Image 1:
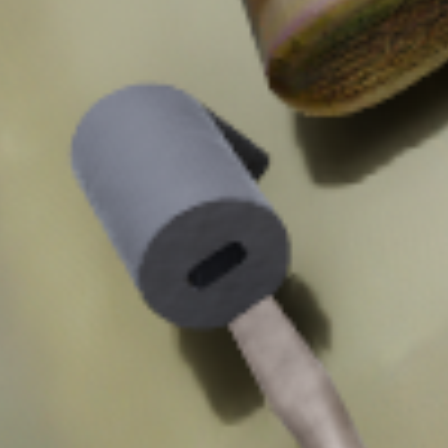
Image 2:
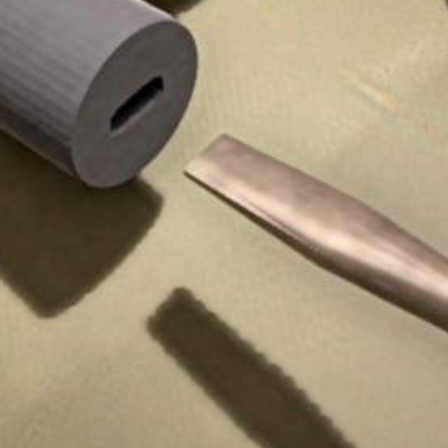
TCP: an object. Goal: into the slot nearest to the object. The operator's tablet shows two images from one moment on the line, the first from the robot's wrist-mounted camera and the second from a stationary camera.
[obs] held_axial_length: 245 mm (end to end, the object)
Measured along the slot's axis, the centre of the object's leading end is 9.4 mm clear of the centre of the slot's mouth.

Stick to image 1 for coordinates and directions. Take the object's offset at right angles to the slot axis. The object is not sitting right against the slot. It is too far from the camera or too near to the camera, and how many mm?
Too far from the camera, by 2.0 mm.

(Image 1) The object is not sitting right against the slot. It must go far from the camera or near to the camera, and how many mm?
Near to the camera, by 2.0 mm.

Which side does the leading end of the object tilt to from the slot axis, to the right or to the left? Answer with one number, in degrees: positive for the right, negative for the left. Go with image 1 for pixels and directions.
0
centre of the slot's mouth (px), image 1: [216, 265]
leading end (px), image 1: [251, 313]
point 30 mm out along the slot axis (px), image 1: [300, 400]
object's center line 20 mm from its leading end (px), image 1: [307, 403]
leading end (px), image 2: [204, 154]
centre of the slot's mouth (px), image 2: [137, 105]
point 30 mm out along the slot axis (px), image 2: [360, 238]
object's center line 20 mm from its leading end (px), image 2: [357, 243]
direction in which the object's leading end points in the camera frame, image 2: [-0.70, -0.40, 0.59]
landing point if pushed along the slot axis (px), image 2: [141, 116]
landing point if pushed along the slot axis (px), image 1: [226, 273]

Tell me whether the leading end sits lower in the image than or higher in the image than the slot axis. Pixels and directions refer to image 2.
lower

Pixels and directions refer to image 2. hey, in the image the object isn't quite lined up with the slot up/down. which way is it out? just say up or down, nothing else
down
